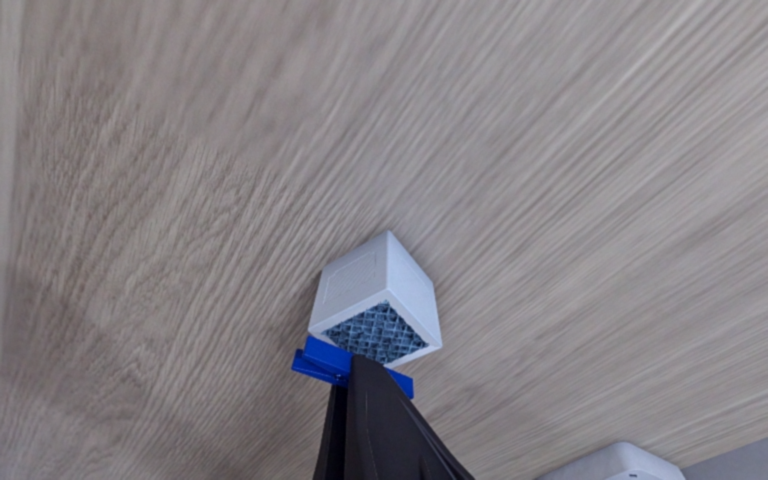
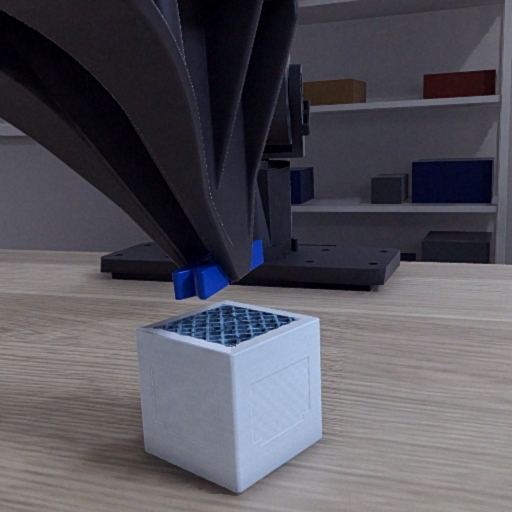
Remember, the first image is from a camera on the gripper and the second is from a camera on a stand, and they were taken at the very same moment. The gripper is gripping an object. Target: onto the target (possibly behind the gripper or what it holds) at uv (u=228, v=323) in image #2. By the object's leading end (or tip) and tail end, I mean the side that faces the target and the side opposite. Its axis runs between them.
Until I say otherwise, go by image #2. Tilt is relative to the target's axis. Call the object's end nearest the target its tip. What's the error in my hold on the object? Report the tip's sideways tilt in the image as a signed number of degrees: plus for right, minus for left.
3°
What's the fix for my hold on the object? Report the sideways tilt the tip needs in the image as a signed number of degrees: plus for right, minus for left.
-3°
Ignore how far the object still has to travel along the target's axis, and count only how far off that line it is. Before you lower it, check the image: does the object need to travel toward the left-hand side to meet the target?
No
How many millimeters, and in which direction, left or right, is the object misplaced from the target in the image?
0.7 mm, left
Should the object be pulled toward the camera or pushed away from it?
pulled
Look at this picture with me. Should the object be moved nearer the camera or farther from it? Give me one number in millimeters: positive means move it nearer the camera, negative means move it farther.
+6.3 mm
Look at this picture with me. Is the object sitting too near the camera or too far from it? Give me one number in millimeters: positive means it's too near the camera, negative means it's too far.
-6.3 mm
